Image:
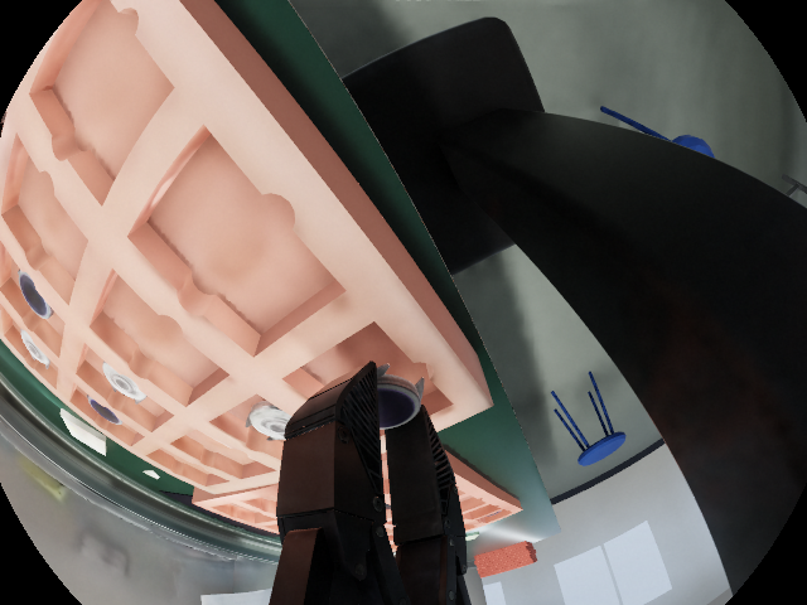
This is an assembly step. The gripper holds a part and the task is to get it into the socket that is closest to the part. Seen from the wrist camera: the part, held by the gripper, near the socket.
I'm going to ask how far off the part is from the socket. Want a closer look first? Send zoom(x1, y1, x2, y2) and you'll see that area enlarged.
zoom(210, 200, 560, 550)
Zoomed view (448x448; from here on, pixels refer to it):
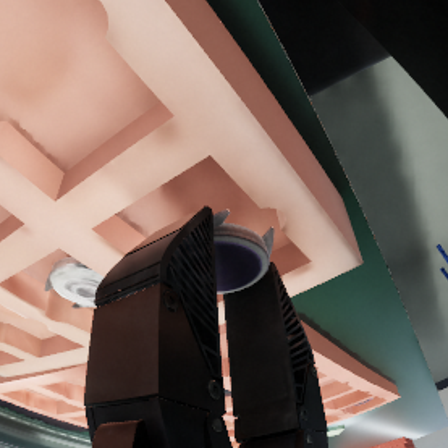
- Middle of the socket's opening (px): (209, 249)
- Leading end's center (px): (215, 249)
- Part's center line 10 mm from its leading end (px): (217, 269)
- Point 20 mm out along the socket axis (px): (211, 290)
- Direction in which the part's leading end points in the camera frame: [-0.11, -0.58, 0.81]
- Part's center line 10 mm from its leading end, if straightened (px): (217, 269)
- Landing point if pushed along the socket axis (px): (215, 246)
